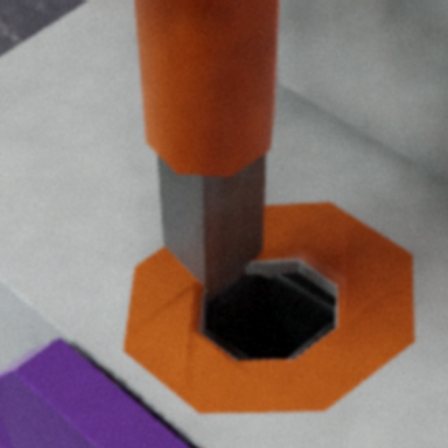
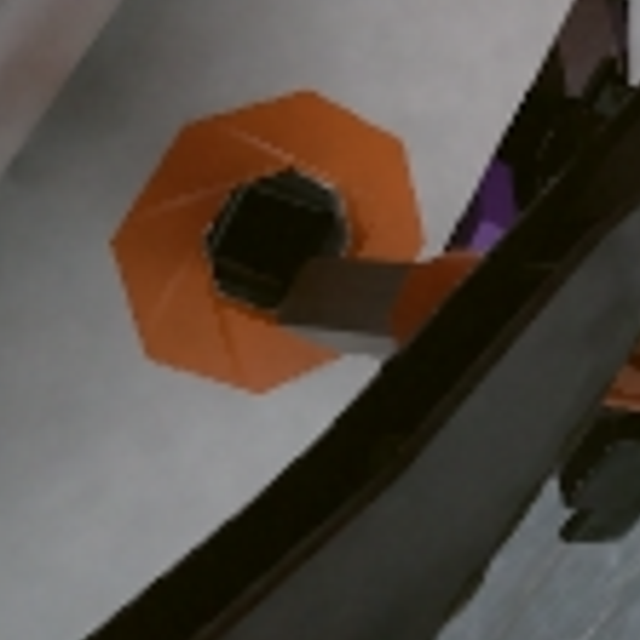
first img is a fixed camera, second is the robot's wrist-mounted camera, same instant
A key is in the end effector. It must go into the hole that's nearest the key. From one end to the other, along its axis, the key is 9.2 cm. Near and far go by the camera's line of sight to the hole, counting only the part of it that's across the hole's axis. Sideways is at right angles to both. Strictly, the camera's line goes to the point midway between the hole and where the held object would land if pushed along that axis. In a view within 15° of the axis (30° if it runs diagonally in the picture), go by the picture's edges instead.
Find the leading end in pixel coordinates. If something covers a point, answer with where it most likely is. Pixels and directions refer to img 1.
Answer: [213, 262]
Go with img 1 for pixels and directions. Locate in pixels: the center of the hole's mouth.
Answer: [267, 302]
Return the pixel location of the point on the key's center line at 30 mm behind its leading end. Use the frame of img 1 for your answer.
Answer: [209, 69]
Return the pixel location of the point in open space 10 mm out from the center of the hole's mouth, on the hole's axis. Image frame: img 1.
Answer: [261, 237]
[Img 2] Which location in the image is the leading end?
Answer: [307, 303]
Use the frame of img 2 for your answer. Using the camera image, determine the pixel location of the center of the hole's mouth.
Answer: [285, 241]
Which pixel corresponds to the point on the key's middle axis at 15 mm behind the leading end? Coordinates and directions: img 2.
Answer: [396, 311]
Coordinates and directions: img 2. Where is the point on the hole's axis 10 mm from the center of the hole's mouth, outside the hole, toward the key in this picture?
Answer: [329, 258]
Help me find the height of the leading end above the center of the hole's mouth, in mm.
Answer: 5 mm
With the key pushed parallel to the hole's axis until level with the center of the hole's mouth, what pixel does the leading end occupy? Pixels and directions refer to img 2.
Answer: [284, 293]
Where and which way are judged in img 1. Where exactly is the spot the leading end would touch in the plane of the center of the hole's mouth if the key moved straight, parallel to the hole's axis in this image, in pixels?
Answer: [218, 295]
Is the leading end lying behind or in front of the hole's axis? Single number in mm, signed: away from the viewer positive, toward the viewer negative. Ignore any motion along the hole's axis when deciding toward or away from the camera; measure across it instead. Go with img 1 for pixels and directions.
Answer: 2
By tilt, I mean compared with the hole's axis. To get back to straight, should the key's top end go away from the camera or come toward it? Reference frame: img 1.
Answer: Away
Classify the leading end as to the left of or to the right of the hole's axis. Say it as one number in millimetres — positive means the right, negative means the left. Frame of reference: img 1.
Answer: -5
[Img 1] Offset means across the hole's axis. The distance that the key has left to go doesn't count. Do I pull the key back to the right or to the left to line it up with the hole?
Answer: right
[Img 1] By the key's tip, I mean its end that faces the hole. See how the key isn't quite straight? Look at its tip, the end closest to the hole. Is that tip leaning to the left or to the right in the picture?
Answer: Left
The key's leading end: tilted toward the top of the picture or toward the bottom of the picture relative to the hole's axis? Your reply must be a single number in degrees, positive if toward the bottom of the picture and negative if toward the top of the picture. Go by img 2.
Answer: 11
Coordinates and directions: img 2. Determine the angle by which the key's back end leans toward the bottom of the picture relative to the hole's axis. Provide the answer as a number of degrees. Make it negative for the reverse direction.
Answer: -11
